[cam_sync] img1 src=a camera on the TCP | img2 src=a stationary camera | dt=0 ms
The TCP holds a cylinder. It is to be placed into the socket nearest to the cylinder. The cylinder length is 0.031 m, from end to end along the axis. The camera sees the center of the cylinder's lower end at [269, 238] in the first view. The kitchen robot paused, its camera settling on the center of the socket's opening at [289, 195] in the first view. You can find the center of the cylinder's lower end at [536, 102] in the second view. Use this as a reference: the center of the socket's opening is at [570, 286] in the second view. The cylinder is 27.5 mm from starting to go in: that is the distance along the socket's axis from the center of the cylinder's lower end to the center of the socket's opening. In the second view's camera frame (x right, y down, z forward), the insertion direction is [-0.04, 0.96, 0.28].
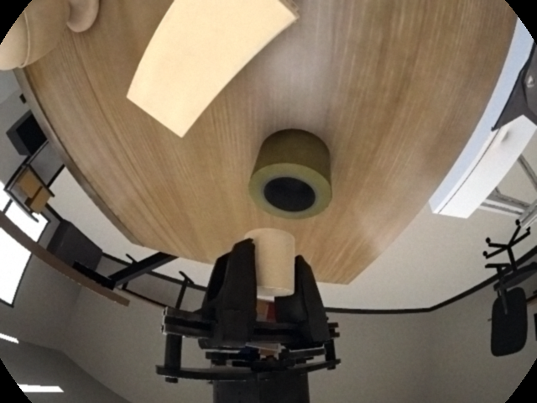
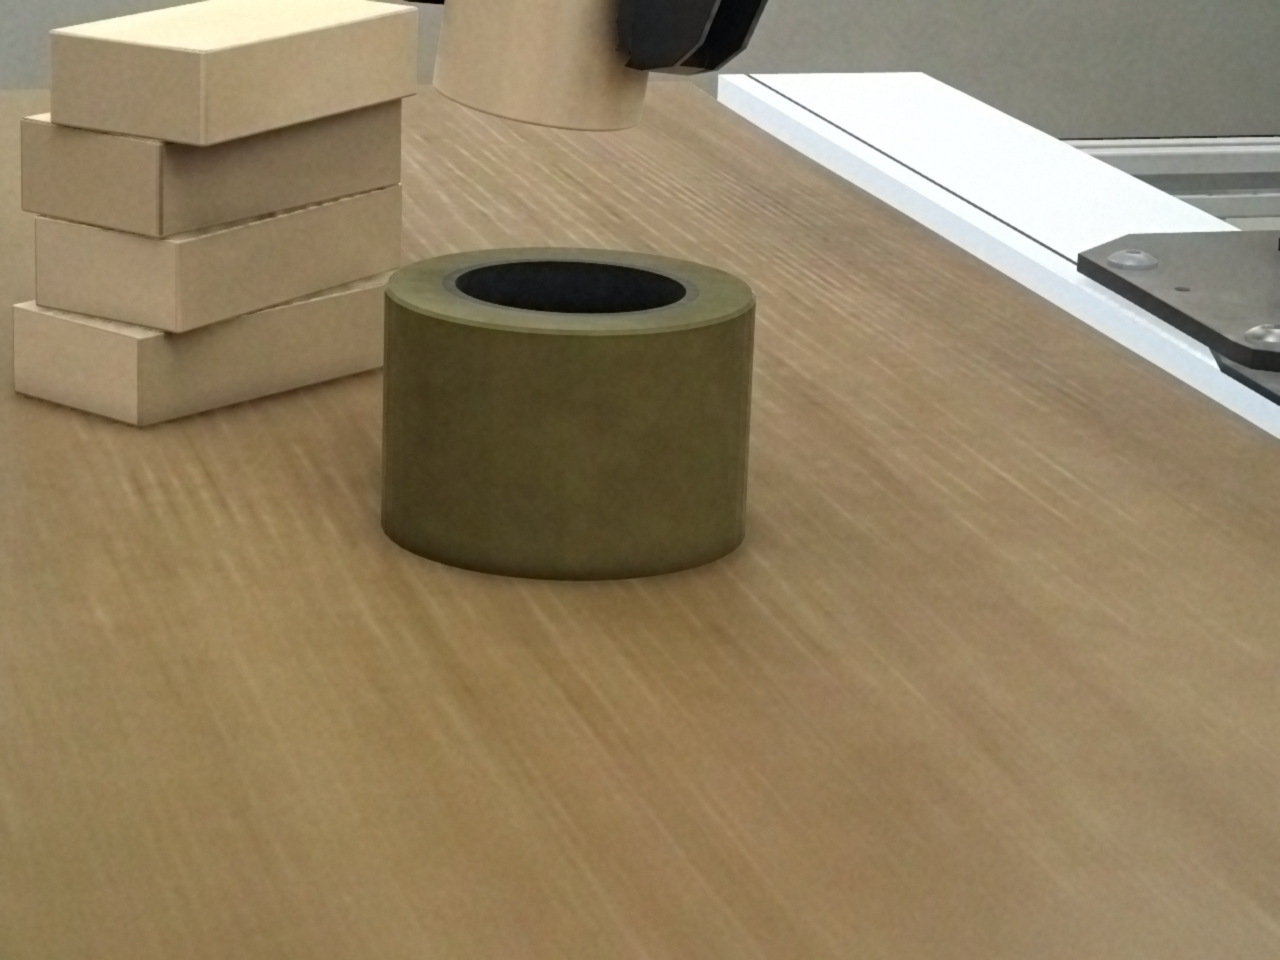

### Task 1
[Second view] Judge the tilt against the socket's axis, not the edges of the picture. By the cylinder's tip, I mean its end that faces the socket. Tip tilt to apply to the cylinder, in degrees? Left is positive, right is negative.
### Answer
-8°
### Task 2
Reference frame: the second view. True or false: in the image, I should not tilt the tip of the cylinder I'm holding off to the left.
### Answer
True
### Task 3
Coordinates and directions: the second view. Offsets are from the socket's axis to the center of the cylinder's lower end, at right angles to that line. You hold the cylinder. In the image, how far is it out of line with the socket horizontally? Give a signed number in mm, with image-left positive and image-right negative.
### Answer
+5.5 mm
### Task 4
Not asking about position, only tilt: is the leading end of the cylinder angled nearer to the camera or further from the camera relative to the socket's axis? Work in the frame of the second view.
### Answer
Further
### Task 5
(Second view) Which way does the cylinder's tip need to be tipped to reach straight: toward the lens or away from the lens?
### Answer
Toward the lens, by 2°.
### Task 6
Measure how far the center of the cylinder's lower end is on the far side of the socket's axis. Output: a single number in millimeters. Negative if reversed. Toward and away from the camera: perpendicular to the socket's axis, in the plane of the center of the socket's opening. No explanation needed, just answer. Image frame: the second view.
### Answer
-8.7
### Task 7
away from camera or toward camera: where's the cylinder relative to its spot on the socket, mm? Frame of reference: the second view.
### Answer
toward camera, 8.7 mm
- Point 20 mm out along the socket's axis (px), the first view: [285, 223]
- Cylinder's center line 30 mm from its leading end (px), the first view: [267, 290]
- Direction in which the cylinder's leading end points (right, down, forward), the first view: [0.05, -0.83, 0.55]
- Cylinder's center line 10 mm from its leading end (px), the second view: [548, 31]
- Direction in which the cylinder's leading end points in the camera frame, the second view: [-0.17, 0.93, 0.31]
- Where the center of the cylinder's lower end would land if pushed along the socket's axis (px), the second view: [531, 299]
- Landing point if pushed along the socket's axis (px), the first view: [277, 201]
